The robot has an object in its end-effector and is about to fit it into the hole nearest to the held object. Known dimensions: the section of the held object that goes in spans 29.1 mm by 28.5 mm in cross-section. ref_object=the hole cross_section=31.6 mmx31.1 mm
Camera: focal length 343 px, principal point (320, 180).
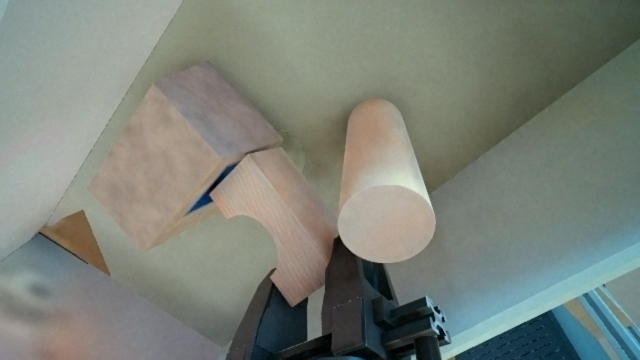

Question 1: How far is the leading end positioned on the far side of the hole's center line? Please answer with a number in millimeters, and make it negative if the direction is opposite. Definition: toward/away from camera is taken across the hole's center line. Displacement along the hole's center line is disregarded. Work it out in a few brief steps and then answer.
Leading end at (246, 169), hole at (227, 182)
Gap along the axis ≈ 1.9 mm
Pushed straight in, it lands at (243, 166)
Its miss has a component of 1.2 px towards the camera
Scale that way ≈ 0.48 px/mm
Offset = 1.2 / 0.48 = 2.5 mm
=> -2.5

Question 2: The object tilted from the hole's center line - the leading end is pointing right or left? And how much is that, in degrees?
right, 5 degrees

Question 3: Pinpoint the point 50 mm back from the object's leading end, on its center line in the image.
(312, 256)

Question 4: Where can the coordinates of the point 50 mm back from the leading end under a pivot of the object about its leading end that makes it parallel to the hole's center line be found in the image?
(319, 249)
